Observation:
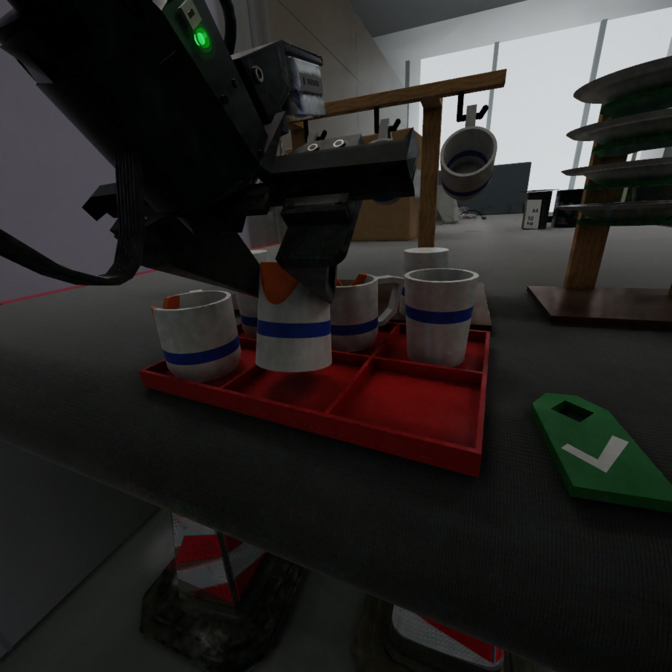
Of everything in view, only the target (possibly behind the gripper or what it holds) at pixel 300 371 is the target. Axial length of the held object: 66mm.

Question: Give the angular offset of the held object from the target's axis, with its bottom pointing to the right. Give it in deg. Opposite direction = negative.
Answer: -7
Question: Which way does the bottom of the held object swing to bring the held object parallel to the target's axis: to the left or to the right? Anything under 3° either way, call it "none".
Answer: Right
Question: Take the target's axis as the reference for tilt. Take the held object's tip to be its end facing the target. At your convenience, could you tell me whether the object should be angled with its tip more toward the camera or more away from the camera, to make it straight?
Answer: Away
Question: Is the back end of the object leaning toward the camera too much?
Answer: No
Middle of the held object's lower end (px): [294, 361]
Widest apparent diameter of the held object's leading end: 76 px
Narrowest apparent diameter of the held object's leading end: 20 px
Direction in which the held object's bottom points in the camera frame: [-0.03, 0.98, 0.18]
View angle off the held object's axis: 75°
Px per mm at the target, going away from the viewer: 0.7
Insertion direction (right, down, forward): [0.06, 0.93, 0.37]
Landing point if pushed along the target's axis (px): [295, 373]
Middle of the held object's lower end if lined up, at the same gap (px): [299, 360]
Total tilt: 12°
